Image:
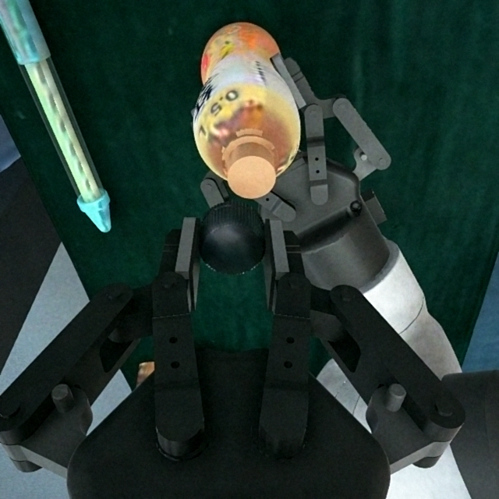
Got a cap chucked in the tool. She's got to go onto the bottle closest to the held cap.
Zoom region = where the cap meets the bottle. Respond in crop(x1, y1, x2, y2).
crop(120, 100, 300, 280)
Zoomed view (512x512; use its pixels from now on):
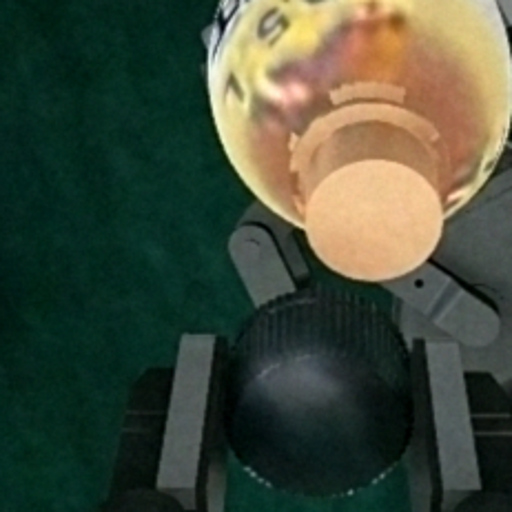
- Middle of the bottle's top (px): (374, 222)
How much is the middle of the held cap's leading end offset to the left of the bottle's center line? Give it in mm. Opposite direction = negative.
11
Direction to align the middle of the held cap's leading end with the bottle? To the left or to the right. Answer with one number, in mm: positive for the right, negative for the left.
11
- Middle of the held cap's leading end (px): (319, 368)
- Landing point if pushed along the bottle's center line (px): (317, 258)
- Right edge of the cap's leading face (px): (411, 363)
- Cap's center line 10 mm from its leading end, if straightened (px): (319, 406)
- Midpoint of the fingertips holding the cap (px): (318, 407)
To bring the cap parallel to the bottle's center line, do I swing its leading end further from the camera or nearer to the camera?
Nearer
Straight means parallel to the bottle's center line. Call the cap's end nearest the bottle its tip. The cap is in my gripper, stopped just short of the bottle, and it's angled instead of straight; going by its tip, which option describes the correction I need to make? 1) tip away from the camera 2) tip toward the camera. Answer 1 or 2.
2
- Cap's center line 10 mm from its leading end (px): (319, 402)
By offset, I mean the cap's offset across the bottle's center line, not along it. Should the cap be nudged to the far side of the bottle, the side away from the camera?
No
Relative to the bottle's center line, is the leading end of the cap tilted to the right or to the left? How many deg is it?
0°
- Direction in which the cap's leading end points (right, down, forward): [-0.03, -0.58, 0.82]
